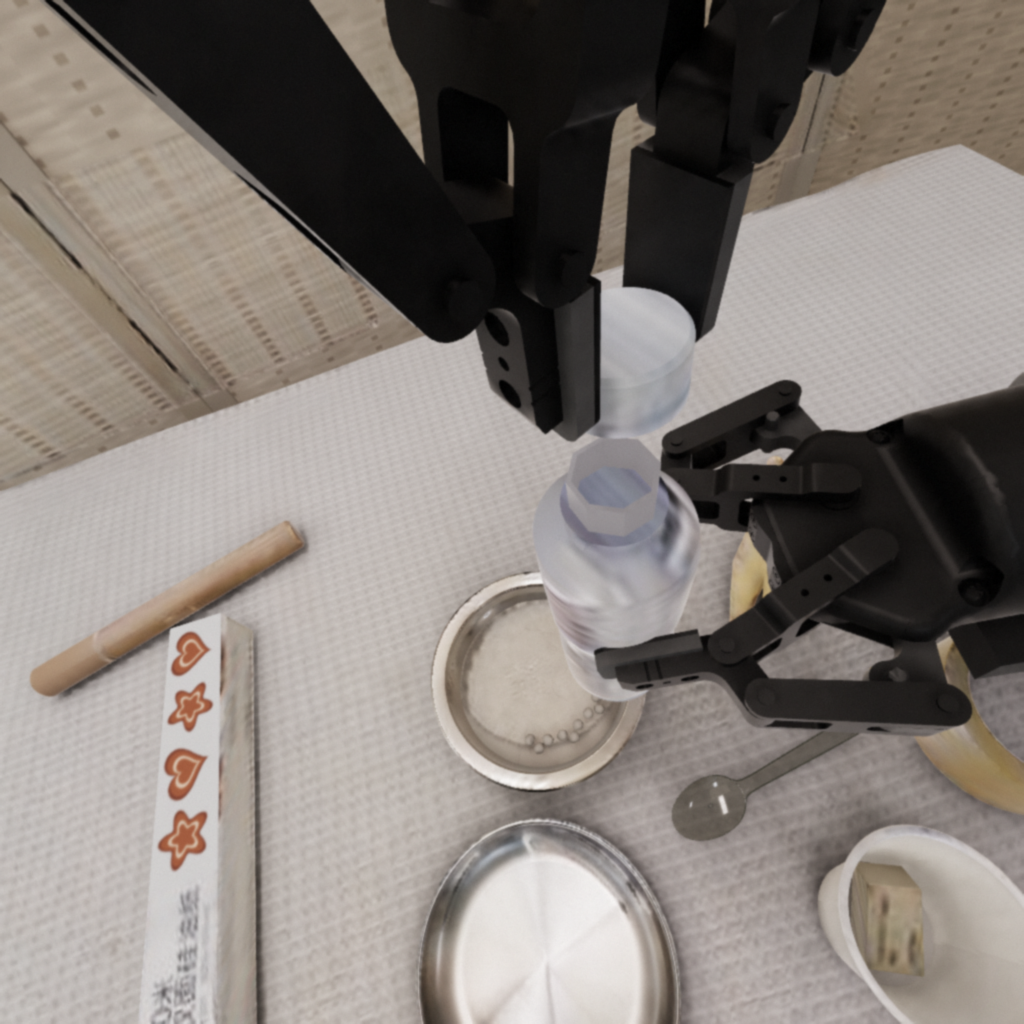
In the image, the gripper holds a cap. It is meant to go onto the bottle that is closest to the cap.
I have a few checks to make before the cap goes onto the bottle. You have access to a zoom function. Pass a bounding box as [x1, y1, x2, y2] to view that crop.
[430, 300, 730, 600]
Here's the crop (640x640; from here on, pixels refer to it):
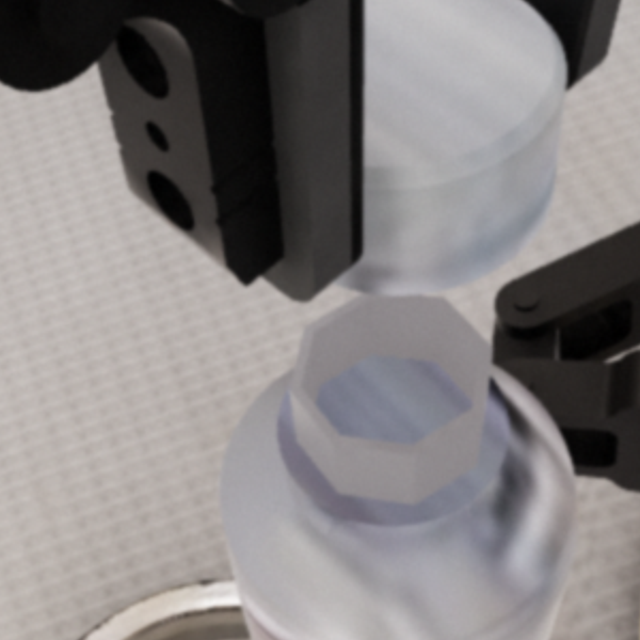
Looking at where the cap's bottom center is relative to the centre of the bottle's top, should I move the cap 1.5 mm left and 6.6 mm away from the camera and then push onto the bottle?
No. That move goes the wrong way. Tilt the cap's upper end 2° right and 3° towards the camera, pivoting on its bottom. Move the cap 1.5 mm left and 6.6 mm towards the camera. Then push it straight on.
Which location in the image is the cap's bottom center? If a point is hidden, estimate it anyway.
(405, 187)
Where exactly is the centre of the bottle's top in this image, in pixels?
(391, 368)
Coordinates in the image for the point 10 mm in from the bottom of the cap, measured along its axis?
(403, 116)
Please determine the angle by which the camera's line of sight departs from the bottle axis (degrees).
34
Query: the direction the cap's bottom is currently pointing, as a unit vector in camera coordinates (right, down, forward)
[0.19, 0.55, 0.81]
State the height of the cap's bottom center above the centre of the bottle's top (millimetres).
25.6
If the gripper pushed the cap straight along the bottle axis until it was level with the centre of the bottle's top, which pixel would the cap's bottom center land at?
(403, 326)
